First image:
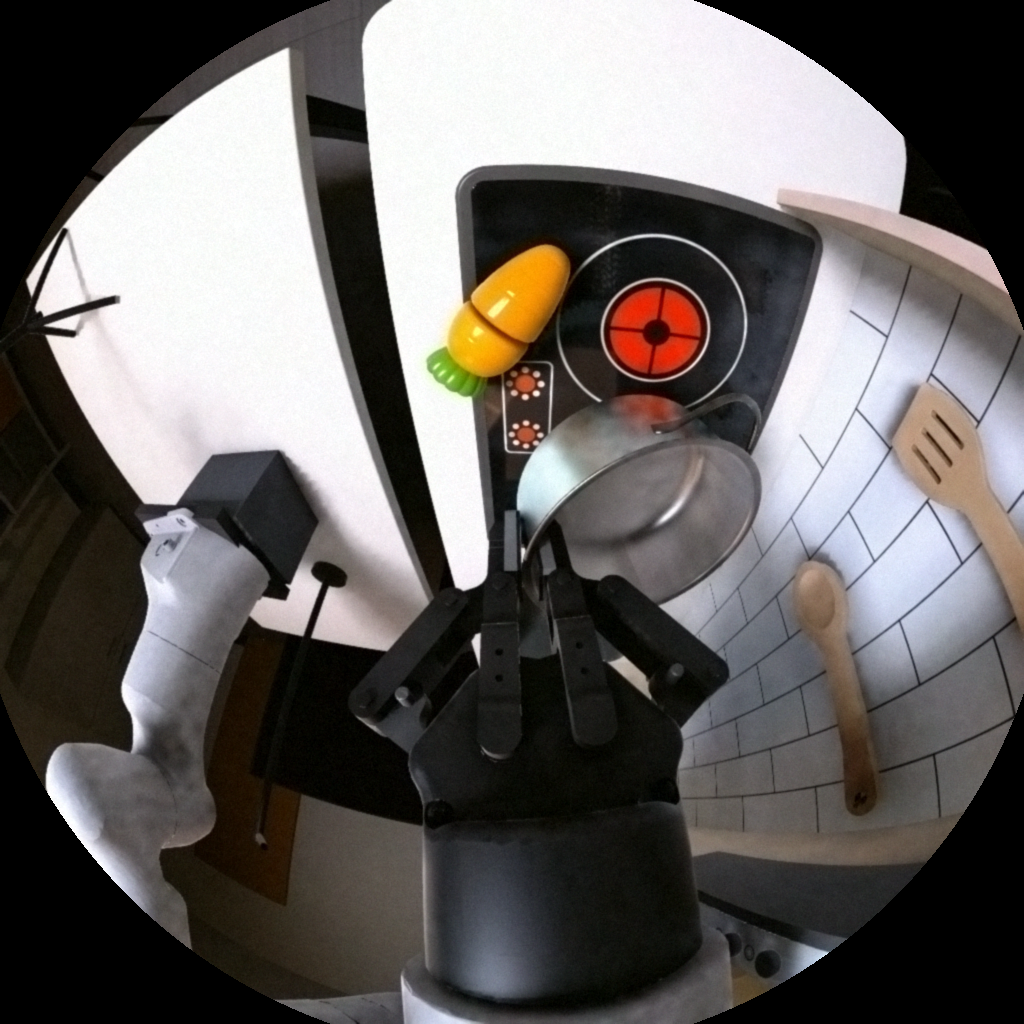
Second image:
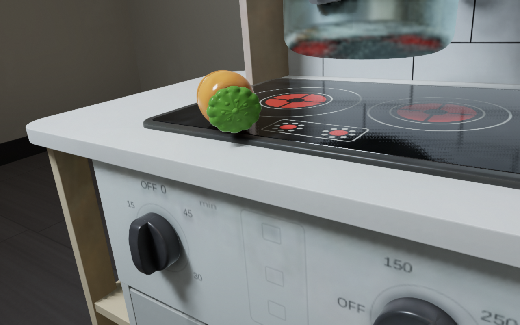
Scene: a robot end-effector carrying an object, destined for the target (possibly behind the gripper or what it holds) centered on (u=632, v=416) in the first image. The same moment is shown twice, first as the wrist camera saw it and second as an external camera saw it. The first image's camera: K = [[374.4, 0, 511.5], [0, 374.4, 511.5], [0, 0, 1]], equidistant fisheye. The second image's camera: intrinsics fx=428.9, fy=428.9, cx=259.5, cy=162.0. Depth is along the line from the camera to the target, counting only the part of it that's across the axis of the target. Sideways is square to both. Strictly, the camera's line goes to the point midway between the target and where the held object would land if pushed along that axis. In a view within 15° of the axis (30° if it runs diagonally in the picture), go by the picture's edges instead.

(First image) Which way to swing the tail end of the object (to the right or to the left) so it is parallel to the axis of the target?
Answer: left
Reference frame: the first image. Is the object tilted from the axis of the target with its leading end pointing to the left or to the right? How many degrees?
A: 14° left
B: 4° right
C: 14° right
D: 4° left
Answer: A
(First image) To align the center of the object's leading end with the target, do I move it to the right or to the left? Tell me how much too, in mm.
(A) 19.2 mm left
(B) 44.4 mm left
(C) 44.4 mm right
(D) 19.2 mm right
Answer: D
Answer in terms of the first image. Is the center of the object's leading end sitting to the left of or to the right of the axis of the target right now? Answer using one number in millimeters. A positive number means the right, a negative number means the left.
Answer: -19.2
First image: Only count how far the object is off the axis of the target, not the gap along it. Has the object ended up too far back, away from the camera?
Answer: Yes
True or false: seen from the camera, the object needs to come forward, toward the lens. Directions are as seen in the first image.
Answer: True
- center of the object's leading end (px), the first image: [613, 478]
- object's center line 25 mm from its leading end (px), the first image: [631, 510]
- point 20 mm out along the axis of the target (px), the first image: [638, 436]
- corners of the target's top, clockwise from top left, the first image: [469, 181], [818, 239], [696, 549], [496, 543]
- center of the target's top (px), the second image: [355, 106]
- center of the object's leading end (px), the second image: [364, 52]
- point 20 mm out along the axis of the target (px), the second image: [356, 80]
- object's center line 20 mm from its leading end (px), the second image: [366, 21]
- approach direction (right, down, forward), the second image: [0.07, 0.93, 0.35]
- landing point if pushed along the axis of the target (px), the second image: [363, 113]
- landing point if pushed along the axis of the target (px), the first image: [604, 432]
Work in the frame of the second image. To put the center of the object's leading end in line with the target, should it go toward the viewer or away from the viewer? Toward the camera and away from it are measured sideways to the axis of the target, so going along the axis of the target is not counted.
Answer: away
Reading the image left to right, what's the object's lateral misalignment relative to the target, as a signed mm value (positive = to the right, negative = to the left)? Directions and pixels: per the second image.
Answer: +5.6 mm
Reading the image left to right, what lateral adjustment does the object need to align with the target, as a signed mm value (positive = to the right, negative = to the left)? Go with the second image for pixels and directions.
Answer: -5.6 mm
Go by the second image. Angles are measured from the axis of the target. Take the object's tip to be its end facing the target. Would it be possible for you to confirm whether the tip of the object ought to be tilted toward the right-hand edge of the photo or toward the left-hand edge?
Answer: It ought to be tilted toward the right-hand edge.
